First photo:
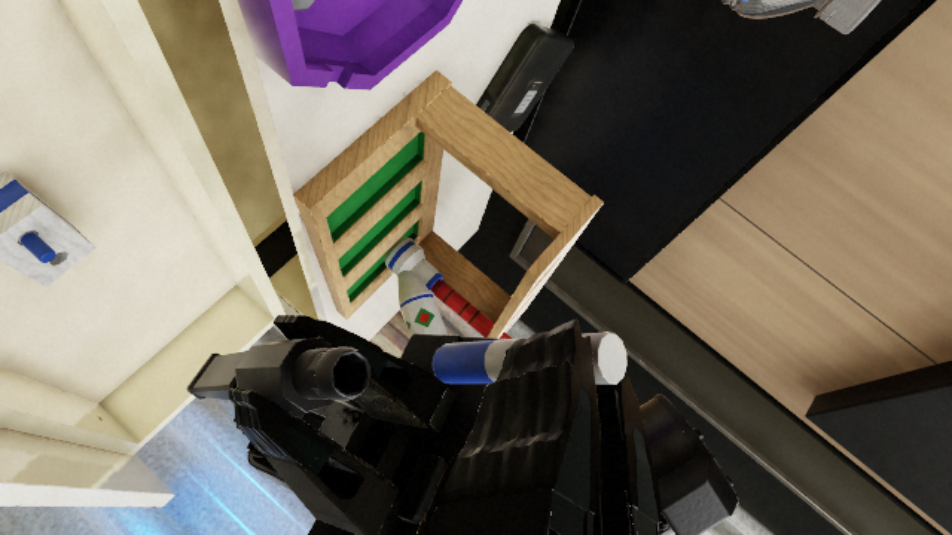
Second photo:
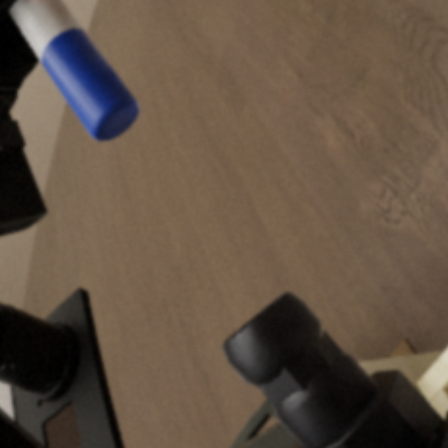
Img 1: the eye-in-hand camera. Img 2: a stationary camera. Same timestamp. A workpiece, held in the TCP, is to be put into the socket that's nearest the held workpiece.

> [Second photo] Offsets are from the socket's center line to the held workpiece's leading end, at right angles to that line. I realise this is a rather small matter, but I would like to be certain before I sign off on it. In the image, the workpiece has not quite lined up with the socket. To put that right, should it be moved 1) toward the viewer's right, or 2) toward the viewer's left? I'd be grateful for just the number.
2
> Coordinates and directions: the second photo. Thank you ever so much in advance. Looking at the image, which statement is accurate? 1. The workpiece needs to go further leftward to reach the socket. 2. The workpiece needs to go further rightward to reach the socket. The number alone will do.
1
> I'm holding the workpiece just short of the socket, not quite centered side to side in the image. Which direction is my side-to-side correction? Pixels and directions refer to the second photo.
Leftward.
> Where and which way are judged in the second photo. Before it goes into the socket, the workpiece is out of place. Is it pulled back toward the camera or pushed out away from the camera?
Pulled back
